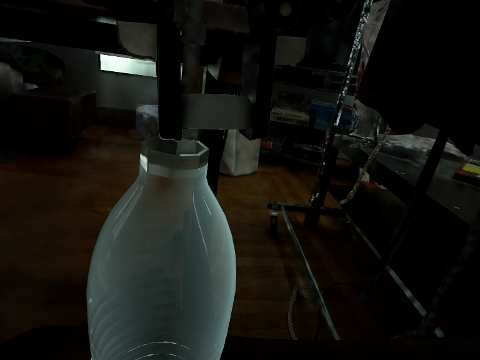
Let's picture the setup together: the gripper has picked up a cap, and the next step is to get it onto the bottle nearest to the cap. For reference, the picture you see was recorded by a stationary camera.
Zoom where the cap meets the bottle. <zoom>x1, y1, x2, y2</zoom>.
<zoom>90, 50, 310, 270</zoom>
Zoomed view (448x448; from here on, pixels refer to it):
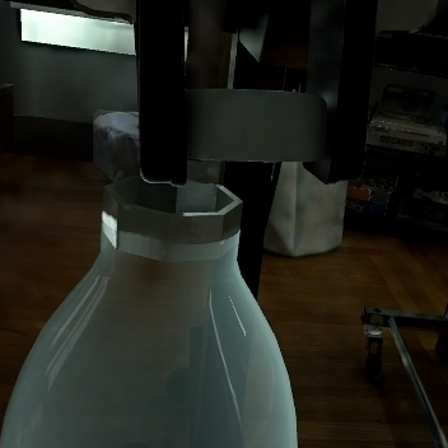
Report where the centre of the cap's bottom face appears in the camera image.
[248, 158]
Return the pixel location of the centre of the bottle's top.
[174, 193]
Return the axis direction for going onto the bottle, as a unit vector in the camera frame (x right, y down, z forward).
[-0.14, 0.92, 0.38]
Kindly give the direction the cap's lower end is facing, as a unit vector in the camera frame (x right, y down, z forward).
[-0.03, 0.98, 0.20]
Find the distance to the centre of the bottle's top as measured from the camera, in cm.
11.7 cm
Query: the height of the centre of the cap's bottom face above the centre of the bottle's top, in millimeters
6
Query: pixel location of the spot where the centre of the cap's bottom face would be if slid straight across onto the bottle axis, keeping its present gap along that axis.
[176, 160]
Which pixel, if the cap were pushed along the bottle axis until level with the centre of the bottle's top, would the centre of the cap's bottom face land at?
[245, 188]
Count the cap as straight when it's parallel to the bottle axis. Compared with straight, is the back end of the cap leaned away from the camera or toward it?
Away from the camera
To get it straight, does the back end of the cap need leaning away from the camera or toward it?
Toward the camera
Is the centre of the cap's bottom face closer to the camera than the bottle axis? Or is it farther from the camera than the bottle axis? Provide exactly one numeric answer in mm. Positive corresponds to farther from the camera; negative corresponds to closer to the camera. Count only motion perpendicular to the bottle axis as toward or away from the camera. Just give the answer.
8
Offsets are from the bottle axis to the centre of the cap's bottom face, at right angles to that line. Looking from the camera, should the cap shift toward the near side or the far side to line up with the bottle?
Near side
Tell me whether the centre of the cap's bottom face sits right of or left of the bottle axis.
Right
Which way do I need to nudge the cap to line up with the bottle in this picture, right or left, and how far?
Left, 13 mm
